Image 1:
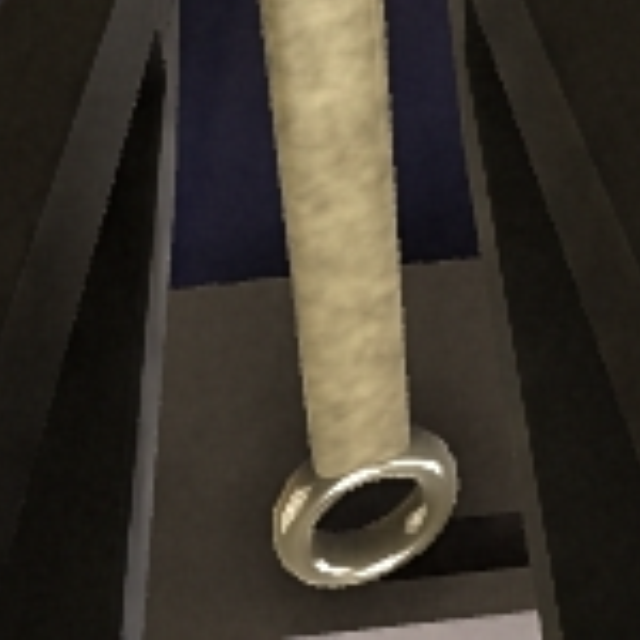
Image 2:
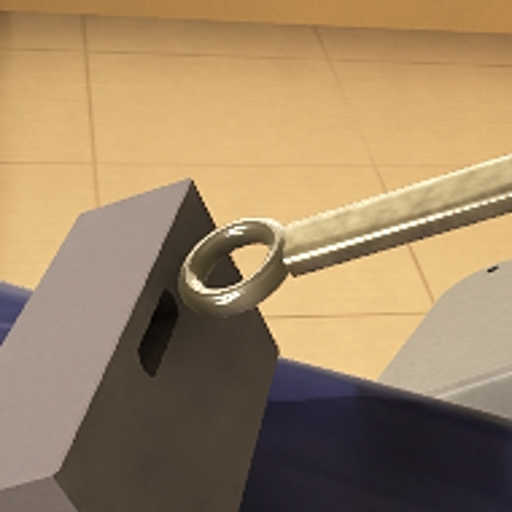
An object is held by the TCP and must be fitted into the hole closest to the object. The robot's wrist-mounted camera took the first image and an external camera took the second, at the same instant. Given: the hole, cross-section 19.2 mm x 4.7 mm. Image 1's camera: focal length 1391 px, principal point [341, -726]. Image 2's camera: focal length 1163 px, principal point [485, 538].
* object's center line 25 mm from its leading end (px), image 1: [356, 394]
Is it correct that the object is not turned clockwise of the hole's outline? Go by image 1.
Yes
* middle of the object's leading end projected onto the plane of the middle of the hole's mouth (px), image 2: [166, 287]
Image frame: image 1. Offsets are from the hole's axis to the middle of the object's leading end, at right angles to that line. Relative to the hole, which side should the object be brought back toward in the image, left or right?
Right
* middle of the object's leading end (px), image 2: [180, 283]
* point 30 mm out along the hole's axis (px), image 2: [356, 273]
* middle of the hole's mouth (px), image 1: [461, 545]
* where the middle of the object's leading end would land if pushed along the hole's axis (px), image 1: [373, 579]
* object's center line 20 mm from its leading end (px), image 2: [305, 244]
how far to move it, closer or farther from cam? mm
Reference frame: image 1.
farther, 1.9 mm
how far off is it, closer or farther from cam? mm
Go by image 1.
closer, 1.9 mm
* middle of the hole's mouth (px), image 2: [159, 331]
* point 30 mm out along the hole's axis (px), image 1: [445, 338]
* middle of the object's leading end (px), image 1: [371, 564]
